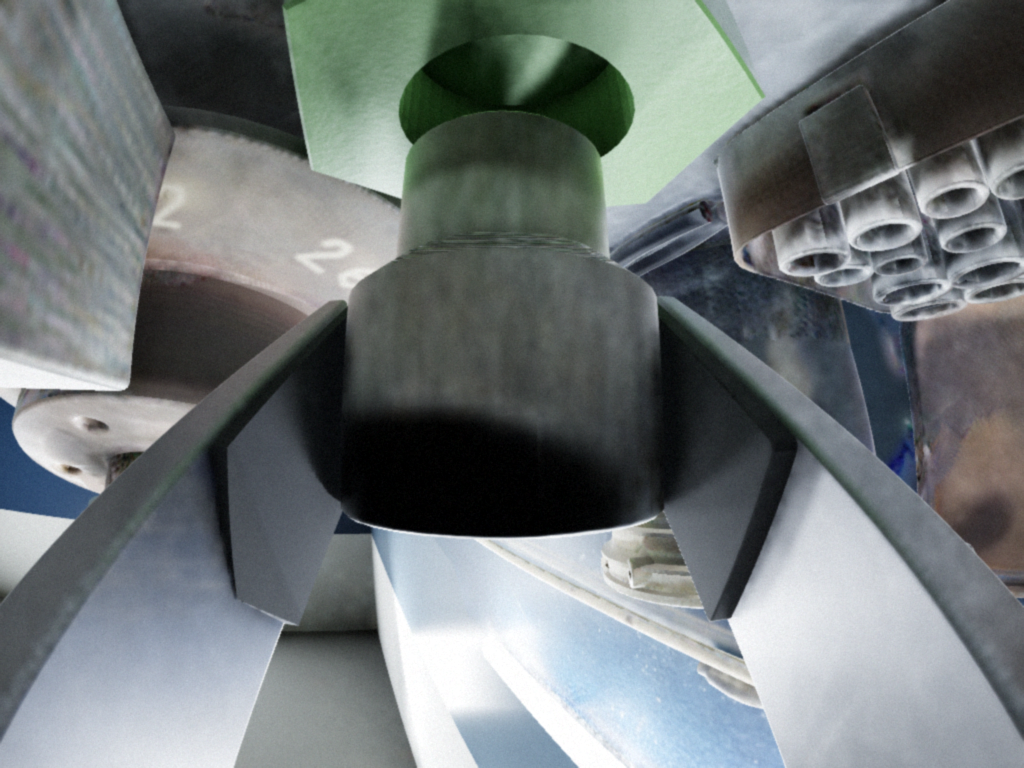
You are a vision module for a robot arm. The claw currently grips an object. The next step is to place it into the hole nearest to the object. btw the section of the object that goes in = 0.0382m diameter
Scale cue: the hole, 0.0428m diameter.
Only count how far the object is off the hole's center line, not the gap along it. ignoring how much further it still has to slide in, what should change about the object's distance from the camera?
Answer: make it closer

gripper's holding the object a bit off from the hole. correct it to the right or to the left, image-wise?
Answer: to the right

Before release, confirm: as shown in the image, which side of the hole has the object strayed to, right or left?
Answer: Left
